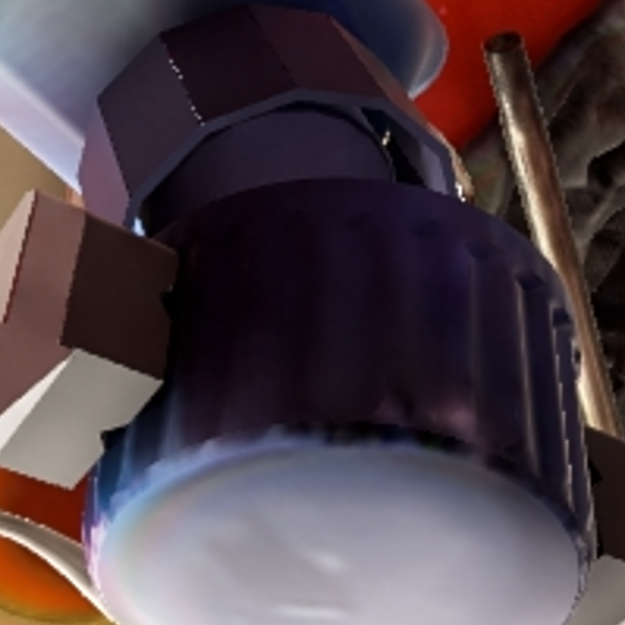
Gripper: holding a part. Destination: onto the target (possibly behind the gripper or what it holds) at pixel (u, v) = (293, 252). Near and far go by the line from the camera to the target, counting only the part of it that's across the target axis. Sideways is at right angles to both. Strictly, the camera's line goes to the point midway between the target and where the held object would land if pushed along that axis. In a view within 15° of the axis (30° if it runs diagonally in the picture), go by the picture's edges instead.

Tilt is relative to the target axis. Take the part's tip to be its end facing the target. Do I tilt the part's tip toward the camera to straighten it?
No.
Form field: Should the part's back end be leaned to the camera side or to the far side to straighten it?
The back end should be leaned 4° to the camera side.
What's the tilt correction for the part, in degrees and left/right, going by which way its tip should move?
21° left
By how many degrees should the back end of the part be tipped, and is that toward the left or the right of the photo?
21°, toward the right.
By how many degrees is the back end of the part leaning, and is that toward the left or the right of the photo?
21°, toward the left.
